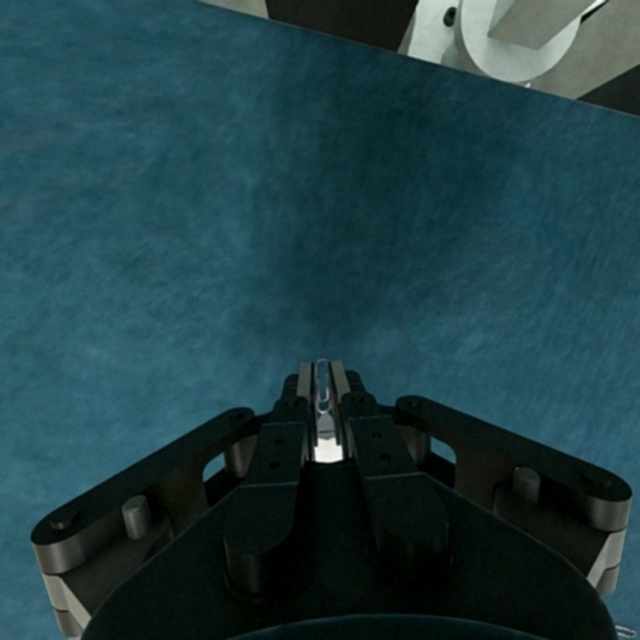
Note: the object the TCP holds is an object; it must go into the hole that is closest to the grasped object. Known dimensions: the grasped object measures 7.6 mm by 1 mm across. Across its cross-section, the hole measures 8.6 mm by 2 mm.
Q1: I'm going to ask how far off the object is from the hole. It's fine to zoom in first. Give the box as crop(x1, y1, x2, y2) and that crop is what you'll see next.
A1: crop(250, 320, 380, 450)
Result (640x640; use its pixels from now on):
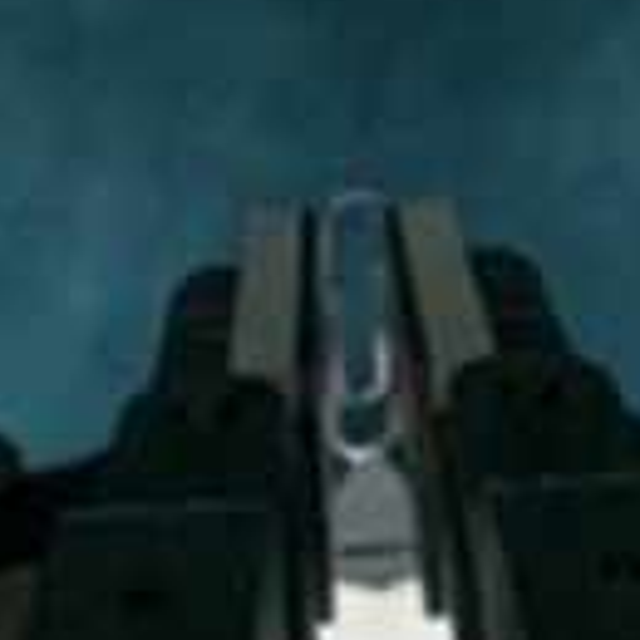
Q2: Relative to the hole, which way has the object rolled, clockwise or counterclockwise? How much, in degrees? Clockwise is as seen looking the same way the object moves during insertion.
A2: Unclear from this view: probably between 13° clockwise and 17° counterclockwise. A closer look or another angle would help.
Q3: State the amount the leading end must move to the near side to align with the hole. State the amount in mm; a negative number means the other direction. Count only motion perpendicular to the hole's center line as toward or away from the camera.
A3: -6.7
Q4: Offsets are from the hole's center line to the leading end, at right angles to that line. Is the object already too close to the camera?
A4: Yes
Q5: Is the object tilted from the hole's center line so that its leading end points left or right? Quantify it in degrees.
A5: 1° left
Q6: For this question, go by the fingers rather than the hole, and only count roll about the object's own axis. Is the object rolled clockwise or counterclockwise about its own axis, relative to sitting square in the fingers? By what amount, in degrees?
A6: Unclear from this view: probably between 11° clockwise and 19° counterclockwise. A closer look or another angle would help.
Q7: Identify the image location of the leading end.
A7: [366, 458]
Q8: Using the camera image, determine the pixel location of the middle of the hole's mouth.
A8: [377, 549]
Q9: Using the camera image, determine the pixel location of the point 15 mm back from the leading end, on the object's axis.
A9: [357, 323]
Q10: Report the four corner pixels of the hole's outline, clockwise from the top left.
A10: [338, 547], [416, 541], [417, 551], [338, 558]
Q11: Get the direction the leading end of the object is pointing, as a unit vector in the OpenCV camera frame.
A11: [0.06, 0.97, 0.24]
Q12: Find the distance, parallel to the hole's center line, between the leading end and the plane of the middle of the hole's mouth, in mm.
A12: 14.8 mm
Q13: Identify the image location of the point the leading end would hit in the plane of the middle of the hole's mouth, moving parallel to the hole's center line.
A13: [377, 586]
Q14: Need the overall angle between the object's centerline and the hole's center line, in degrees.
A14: 1
